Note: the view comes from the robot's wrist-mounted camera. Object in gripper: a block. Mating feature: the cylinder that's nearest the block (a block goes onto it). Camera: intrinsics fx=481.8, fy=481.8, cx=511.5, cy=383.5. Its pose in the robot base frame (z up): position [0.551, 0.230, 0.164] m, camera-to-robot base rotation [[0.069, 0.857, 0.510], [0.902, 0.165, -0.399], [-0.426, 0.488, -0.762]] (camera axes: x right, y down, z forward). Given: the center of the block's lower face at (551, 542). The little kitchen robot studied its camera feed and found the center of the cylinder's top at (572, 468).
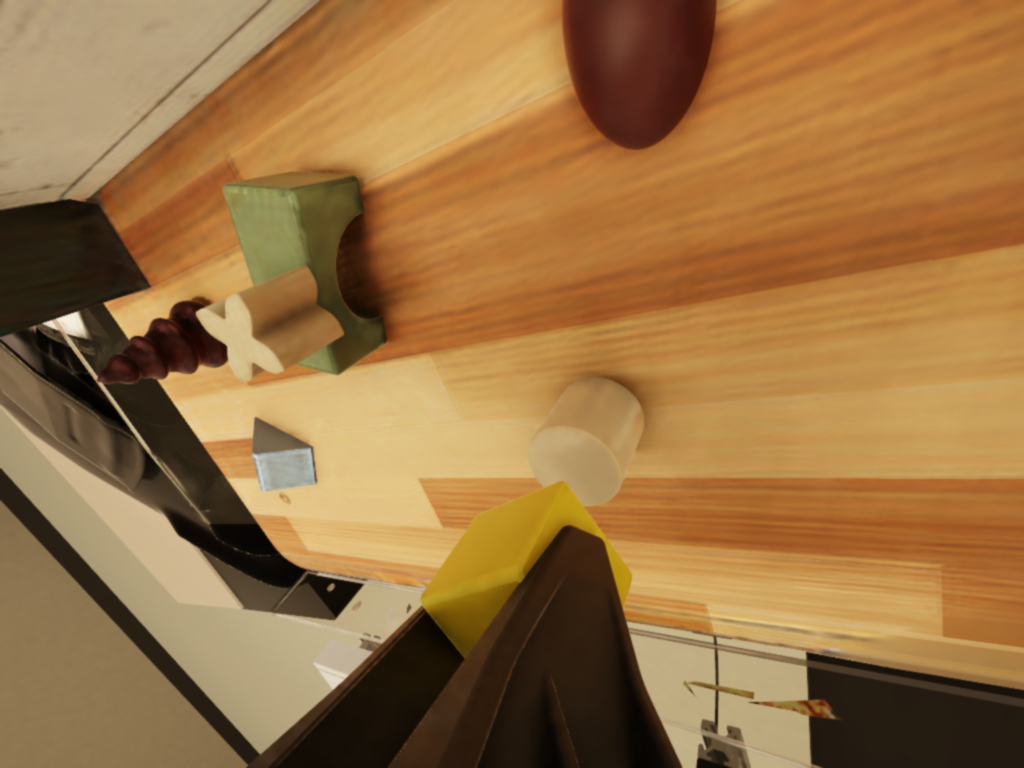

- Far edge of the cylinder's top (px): (557, 499)
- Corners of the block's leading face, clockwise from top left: (476, 512), (564, 476), (635, 574), (541, 597)
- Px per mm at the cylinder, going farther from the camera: 2.5
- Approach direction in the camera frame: [0.43, -0.49, 0.76]
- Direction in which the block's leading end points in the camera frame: [0.39, -0.41, 0.82]
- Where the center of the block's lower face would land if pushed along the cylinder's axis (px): (584, 475)

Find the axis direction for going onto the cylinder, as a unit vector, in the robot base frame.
[0.00, 0.00, -1.00]

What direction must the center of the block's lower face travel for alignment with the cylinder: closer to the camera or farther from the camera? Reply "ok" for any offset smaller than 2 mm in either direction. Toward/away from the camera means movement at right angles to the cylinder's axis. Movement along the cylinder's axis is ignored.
ok

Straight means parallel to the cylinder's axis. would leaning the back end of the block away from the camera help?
yes

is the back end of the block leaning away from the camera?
no

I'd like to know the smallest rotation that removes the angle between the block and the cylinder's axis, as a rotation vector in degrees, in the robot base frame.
[3, 6, 0]

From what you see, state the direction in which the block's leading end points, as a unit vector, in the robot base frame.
[0.10, -0.04, -0.99]

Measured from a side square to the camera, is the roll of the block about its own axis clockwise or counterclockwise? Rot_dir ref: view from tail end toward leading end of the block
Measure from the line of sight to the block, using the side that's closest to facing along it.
Clockwise

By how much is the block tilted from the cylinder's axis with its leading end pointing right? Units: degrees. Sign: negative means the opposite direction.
-1

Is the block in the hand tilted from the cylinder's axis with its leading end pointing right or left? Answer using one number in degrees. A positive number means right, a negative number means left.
-1

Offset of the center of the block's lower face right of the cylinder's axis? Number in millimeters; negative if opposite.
4.0

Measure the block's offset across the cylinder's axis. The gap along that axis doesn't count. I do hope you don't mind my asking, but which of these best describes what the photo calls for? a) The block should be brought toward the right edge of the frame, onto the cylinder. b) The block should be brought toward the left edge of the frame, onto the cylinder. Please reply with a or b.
b

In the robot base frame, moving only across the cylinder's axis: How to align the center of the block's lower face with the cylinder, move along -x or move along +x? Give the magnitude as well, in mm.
1.4 mm -x
